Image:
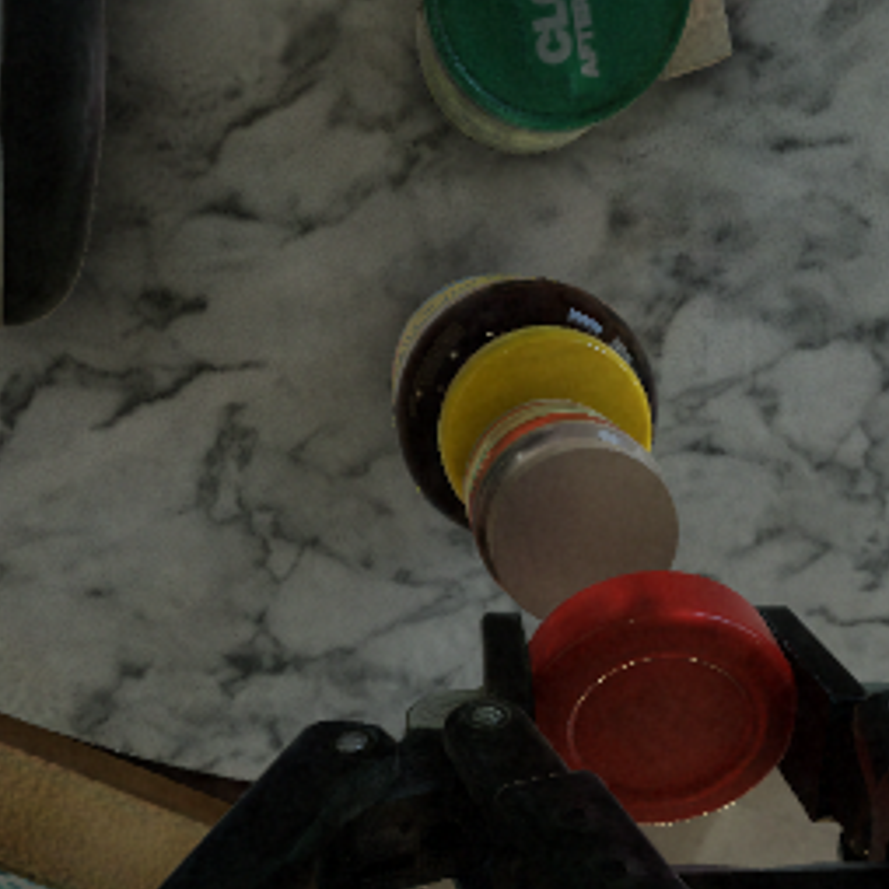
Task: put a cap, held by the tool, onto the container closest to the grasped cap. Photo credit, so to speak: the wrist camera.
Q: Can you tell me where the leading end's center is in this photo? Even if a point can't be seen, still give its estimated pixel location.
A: (645, 678)

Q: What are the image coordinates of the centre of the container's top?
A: (585, 540)

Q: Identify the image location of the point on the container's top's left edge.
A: (490, 541)

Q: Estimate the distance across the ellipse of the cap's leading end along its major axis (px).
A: 259 px

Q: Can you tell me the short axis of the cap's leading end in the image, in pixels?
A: 199 px

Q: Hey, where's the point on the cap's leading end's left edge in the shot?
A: (518, 675)

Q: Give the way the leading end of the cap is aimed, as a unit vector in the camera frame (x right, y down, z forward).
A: [0.02, -0.51, 0.86]

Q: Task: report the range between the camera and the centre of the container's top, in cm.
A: 19.3 cm

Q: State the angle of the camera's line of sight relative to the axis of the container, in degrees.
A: 20.4°

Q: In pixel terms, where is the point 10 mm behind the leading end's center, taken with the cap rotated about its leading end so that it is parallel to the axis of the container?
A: (662, 705)

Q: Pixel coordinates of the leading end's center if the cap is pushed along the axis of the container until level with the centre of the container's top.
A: (595, 598)

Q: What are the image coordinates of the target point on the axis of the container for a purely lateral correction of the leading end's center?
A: (634, 608)

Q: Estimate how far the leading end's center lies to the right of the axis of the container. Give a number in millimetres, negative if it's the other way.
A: 2.7

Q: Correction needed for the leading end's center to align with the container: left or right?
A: Left

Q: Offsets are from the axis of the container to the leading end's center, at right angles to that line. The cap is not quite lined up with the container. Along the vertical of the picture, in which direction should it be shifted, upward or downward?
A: Upward

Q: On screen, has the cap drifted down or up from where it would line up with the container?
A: Down

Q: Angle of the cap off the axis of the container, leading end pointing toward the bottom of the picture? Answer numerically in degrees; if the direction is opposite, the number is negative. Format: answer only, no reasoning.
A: -12.7

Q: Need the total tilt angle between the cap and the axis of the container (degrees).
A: 13.4°
